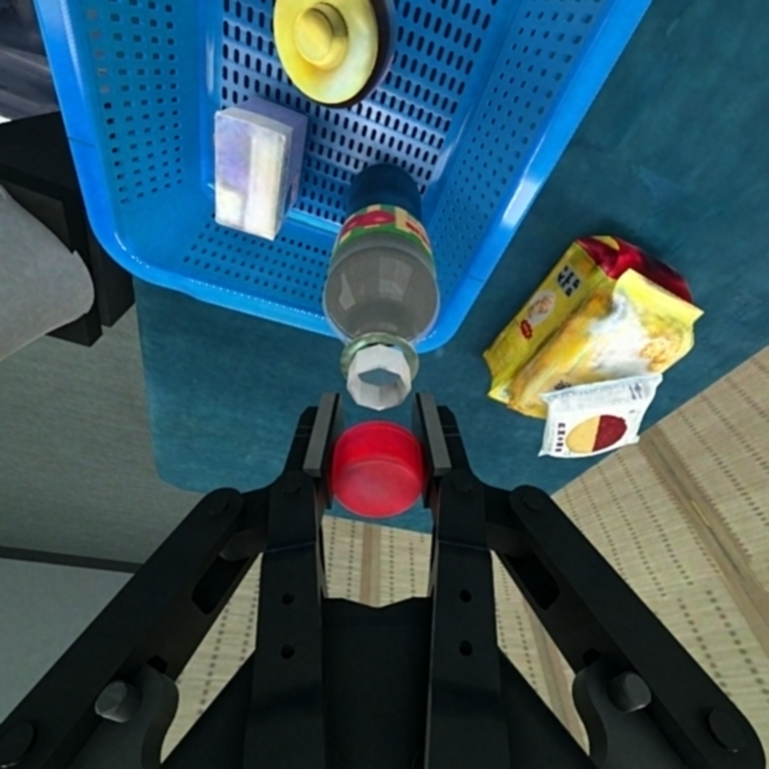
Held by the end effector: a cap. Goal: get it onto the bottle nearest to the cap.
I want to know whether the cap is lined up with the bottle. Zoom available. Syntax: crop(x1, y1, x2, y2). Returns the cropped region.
crop(270, 320, 470, 520)
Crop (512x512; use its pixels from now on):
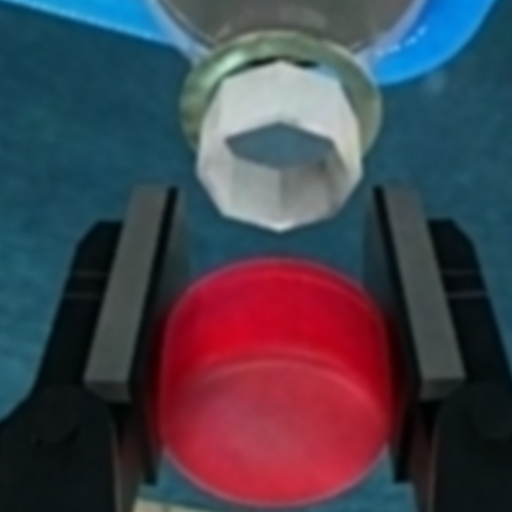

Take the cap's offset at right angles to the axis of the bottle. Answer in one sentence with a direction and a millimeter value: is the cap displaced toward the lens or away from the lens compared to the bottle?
It is displaced 7 mm away from the lens.

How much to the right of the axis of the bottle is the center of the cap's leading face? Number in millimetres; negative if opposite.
0

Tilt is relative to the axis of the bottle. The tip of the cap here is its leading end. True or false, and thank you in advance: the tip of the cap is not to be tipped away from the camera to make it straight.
True

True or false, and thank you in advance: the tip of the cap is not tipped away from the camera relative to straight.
False
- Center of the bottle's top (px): (279, 175)
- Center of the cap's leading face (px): (275, 347)
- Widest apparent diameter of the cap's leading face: 222 px
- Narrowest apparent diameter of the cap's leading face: 166 px
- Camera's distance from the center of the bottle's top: 13.9 cm
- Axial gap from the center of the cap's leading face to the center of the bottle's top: 27 mm
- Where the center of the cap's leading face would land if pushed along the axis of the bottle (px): (279, 207)
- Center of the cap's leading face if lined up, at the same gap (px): (275, 316)
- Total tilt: 13°
